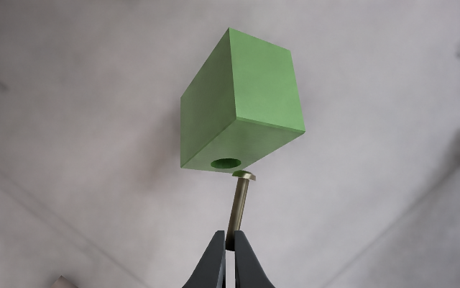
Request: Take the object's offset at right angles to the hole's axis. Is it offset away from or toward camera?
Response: Toward
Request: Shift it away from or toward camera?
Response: Away
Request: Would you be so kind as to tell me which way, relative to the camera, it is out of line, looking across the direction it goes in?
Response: Toward the camera
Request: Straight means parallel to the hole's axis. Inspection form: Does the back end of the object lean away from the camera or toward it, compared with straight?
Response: The back end leans 13° away from the camera.
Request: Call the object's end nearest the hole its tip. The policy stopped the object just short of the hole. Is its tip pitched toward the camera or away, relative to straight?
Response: Its tip is pitched toward the camera.
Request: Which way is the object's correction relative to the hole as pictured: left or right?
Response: Left
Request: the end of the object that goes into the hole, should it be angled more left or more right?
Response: left
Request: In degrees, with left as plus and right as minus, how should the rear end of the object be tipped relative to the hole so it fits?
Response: -16°
